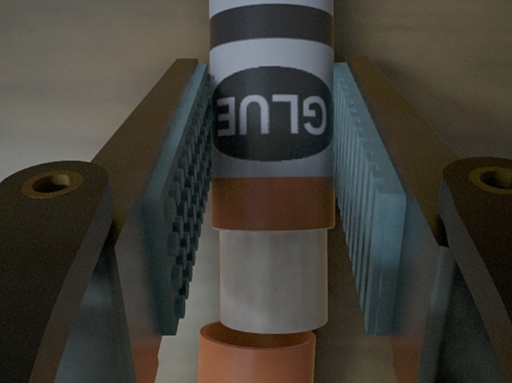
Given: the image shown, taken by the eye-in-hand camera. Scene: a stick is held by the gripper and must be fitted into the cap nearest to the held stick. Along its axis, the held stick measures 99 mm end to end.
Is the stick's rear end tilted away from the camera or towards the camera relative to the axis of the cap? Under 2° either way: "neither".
neither
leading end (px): [273, 319]
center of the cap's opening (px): [257, 332]
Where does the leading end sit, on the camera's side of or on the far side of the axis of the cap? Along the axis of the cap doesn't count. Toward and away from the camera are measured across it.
camera's side
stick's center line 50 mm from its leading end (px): [271, 85]
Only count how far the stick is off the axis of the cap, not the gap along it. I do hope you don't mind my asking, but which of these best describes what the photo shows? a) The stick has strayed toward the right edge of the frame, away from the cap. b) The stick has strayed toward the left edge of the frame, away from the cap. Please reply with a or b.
a
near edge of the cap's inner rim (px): [256, 347]
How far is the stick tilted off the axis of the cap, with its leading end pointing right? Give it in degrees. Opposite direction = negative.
3
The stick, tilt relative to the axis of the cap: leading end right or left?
right
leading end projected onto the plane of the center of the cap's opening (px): [272, 340]
